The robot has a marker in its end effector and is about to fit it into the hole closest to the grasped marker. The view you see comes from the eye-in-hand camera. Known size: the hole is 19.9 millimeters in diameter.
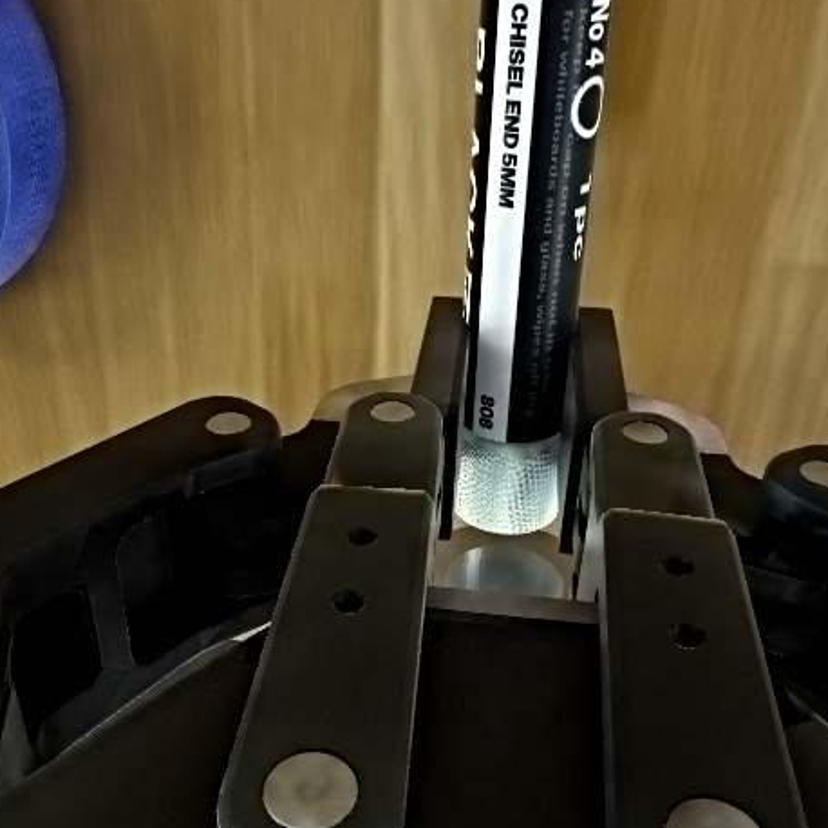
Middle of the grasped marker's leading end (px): (504, 503)
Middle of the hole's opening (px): (503, 581)
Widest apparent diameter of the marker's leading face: 108 px
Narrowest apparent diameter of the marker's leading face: 60 px
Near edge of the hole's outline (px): (501, 620)
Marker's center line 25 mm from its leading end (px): (515, 371)
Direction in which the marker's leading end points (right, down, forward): [-0.01, 0.88, 0.47]
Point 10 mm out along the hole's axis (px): (506, 533)
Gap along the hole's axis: 11.3 mm
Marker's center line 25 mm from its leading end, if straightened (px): (512, 371)
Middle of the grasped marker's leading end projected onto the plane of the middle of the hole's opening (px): (501, 557)
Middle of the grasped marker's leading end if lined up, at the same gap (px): (507, 526)

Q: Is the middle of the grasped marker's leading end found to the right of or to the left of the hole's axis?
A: Left

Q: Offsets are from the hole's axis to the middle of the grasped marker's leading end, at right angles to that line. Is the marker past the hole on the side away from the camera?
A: Yes

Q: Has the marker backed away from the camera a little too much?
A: Yes

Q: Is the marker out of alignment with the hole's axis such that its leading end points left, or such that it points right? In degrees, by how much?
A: 1° left
